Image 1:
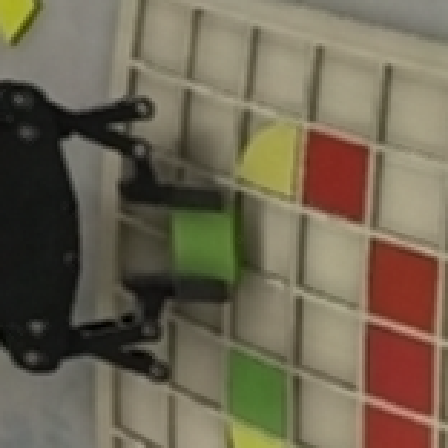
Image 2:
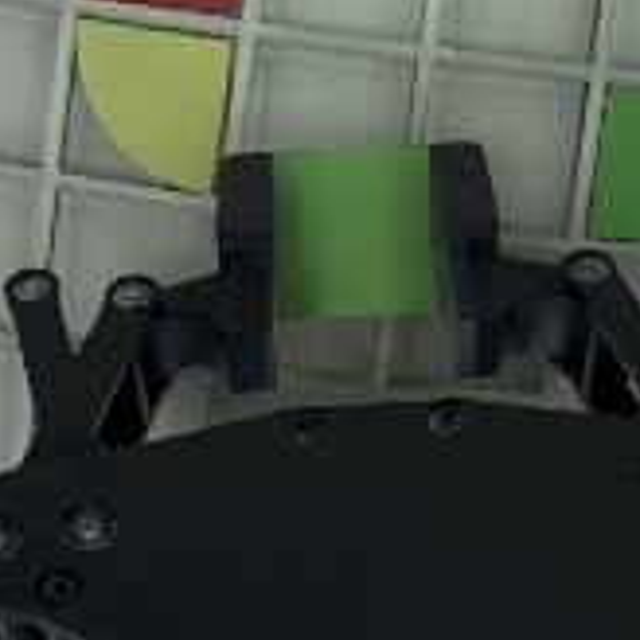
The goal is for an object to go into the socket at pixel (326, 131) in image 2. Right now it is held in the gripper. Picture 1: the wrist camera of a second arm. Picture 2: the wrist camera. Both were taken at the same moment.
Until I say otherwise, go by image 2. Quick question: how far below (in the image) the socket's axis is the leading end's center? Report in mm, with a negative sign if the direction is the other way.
13.9
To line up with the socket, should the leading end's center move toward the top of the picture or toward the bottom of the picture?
Up
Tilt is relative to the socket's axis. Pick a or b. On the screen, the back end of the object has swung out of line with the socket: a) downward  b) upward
b
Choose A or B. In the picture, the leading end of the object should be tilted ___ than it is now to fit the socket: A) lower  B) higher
B
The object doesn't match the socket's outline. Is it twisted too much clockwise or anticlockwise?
anticlockwise
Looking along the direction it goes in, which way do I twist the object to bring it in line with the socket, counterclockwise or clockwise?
Twist it 11° clockwise.
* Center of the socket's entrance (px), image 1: (262, 236)
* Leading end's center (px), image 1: (208, 241)
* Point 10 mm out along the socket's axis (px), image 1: (243, 237)
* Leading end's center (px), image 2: (352, 231)
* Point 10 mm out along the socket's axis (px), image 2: (329, 140)
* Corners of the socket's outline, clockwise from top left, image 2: (255, 39), (419, 60), (396, 220), (233, 200)
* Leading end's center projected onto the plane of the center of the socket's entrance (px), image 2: (347, 214)
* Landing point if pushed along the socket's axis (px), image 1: (232, 239)
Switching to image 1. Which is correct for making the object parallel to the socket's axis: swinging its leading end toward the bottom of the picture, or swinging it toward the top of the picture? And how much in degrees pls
1 deg up
